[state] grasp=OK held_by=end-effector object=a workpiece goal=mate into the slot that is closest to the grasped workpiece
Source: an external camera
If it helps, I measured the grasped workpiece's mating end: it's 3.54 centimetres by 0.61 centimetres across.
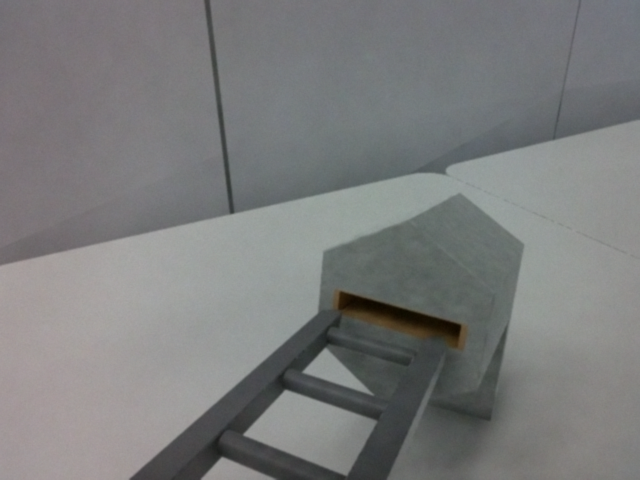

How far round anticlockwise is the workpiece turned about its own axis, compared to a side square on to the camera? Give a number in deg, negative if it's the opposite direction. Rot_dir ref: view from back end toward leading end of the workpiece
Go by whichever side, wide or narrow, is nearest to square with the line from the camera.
26

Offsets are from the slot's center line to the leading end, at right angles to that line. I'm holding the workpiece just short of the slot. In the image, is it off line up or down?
down

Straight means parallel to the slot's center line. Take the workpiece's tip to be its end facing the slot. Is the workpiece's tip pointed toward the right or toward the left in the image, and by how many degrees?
Toward the left, 4°

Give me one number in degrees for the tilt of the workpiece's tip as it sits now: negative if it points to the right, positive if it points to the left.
+4°

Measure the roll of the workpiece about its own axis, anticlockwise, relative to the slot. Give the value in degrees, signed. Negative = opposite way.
0

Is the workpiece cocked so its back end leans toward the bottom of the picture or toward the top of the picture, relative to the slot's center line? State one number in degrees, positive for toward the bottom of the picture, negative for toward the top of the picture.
1
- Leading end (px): (387, 325)
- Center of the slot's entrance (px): (395, 318)
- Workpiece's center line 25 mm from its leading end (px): (356, 366)
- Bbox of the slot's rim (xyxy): [337, 290, 461, 348]
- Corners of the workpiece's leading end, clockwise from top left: (334, 307), (445, 336), (444, 346), (334, 316)
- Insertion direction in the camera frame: [0.48, -0.21, 0.86]
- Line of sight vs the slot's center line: 29 degrees
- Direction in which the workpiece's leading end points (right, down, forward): [0.41, -0.23, 0.88]
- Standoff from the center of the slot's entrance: 2.8 mm
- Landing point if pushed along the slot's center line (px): (390, 322)
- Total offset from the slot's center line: 2.1 mm
